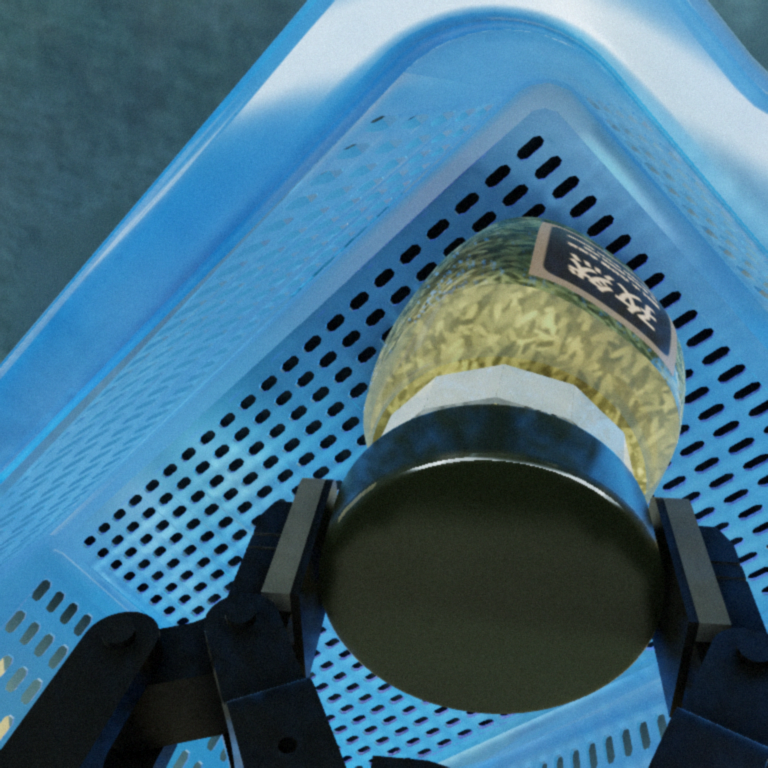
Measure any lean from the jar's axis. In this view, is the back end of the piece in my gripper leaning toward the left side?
No
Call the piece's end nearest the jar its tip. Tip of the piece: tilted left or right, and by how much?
Left by 7.0°
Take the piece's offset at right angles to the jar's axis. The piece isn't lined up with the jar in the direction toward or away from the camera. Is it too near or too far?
Too far
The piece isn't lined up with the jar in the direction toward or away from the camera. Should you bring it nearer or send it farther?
Nearer
